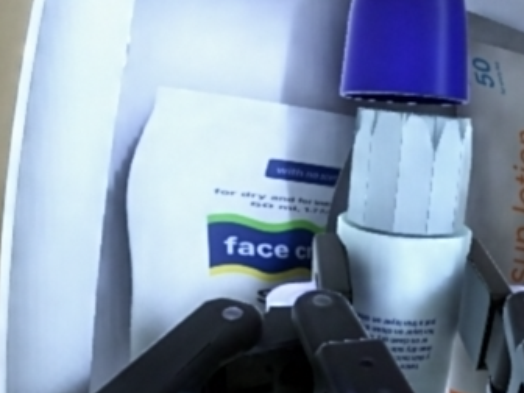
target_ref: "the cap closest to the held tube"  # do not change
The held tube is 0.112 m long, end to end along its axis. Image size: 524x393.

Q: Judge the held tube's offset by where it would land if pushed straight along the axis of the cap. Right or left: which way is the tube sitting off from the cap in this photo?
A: right
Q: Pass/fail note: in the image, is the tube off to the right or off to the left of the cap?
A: Off to the right
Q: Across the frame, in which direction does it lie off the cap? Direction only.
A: right
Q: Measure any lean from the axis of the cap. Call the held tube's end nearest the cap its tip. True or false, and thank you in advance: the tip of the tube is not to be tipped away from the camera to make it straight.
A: False
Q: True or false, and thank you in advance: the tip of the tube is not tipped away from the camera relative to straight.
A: True
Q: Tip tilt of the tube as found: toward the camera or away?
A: As found, the tip is tilted 4° toward the camera.
